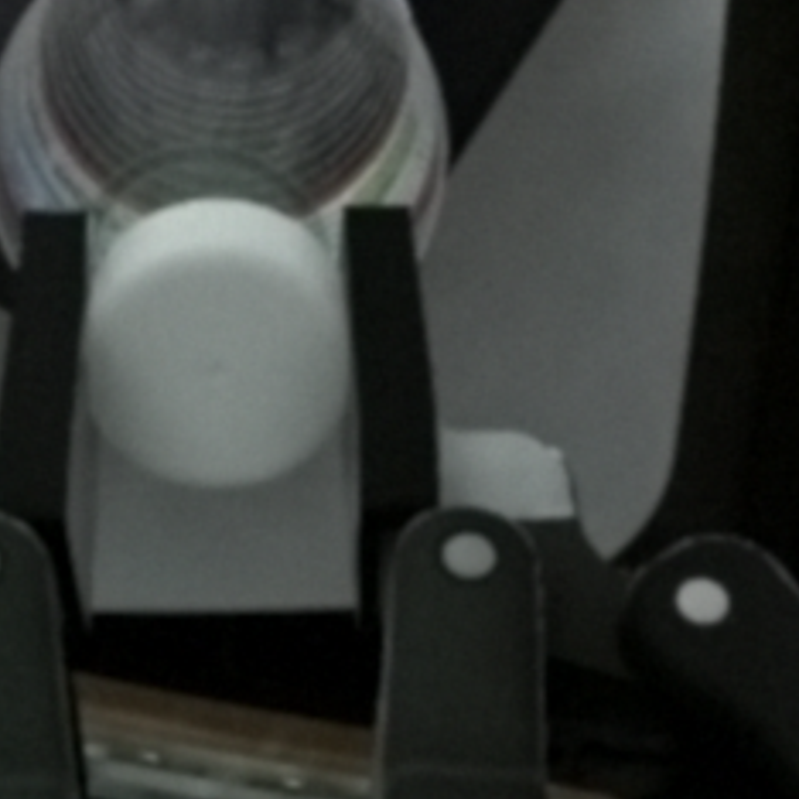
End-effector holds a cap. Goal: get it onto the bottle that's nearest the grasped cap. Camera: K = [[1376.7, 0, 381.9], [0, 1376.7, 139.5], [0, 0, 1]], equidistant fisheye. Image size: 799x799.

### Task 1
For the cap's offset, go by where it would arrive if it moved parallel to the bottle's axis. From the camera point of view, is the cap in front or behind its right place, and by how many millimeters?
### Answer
Behind, 1.6 mm

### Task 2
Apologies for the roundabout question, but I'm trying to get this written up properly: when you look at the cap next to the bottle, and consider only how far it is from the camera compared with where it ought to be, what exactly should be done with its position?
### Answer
Move it closer to the camera

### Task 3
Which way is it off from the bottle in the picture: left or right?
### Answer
Right

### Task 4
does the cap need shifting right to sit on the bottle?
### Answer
no

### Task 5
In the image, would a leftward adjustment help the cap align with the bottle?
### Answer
Yes
